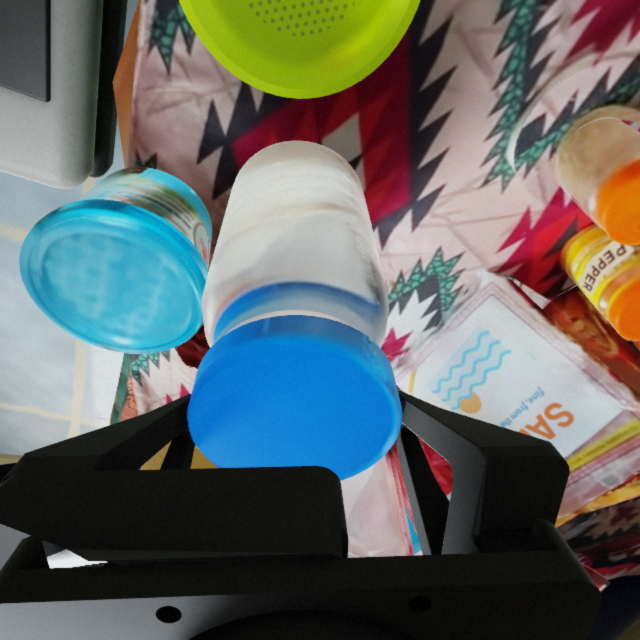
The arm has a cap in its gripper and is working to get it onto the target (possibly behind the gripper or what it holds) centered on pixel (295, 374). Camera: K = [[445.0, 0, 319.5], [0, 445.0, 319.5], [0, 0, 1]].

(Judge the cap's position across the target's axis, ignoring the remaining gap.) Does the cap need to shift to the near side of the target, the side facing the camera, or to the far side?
far
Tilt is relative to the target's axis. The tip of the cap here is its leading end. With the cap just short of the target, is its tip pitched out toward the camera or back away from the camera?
Back away from the camera
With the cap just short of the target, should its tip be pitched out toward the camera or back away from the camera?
Out toward the camera
